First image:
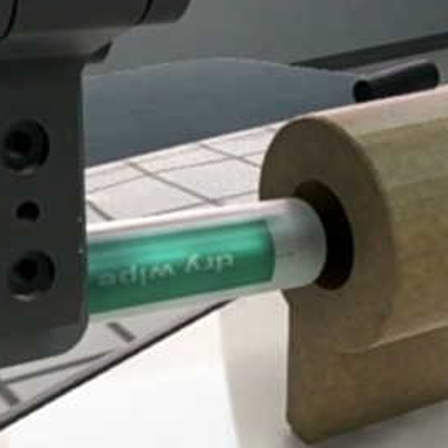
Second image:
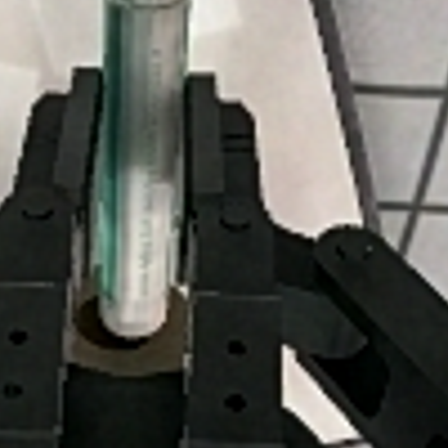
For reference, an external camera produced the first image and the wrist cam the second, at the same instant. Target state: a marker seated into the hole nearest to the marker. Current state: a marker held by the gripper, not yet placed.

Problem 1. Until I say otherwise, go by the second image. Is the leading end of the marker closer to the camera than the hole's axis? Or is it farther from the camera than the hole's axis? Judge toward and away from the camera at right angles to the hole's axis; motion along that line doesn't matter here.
farther
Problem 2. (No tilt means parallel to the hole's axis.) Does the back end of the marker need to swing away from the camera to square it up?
Yes
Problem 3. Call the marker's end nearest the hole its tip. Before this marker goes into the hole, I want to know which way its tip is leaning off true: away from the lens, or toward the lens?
Away from the lens
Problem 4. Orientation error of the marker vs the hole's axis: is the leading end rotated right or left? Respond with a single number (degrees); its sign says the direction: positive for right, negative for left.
4
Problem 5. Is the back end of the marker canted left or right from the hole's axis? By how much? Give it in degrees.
left, 4°
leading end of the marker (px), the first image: (301, 240)
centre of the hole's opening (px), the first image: (319, 235)
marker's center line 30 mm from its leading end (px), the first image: (147, 266)
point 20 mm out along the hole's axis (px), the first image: (213, 261)
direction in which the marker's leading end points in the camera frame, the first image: [0.89, -0.13, 0.44]
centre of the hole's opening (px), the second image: (115, 321)
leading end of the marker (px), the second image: (132, 314)
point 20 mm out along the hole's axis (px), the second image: (125, 257)
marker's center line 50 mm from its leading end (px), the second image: (141, 153)
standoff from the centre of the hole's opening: 0.0012 m
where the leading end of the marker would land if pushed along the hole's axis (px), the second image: (132, 318)
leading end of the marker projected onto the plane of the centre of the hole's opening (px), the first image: (307, 239)
